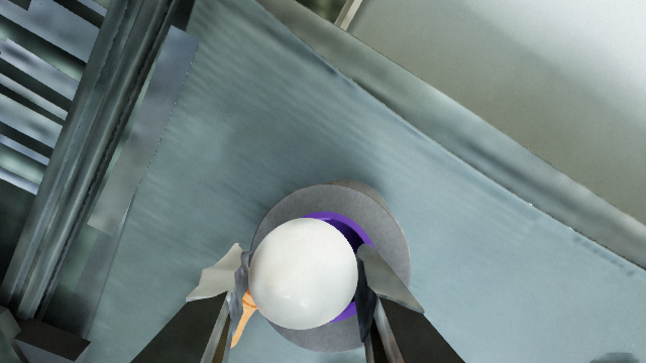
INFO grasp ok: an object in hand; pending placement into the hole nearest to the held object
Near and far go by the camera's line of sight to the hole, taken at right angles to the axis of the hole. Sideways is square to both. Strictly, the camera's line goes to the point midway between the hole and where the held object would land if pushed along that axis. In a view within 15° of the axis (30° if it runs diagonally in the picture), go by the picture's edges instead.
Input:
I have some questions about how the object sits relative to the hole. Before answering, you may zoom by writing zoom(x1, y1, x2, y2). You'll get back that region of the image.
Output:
zoom(230, 183, 410, 363)
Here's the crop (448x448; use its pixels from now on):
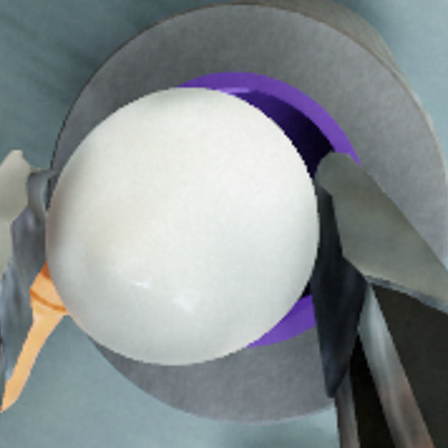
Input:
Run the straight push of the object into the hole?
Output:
No. Swing the object's back end 3° toward the top of the picture, pivoting on its leading end. Move the object 1.1 mm toward the bottom of the picture and 2.1 mm to the near side. Then slide it straight in.
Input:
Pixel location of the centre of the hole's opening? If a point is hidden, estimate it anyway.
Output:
[235, 206]
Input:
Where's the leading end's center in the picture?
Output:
[193, 215]
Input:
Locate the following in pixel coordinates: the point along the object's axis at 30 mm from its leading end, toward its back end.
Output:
[121, 258]
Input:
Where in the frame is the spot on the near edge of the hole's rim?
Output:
[343, 161]
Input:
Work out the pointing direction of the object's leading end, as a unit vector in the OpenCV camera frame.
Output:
[0.24, 0.08, 0.97]
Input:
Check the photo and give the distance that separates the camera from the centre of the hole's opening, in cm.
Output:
14.9 cm
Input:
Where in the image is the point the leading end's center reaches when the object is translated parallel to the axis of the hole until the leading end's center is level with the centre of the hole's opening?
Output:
[221, 204]
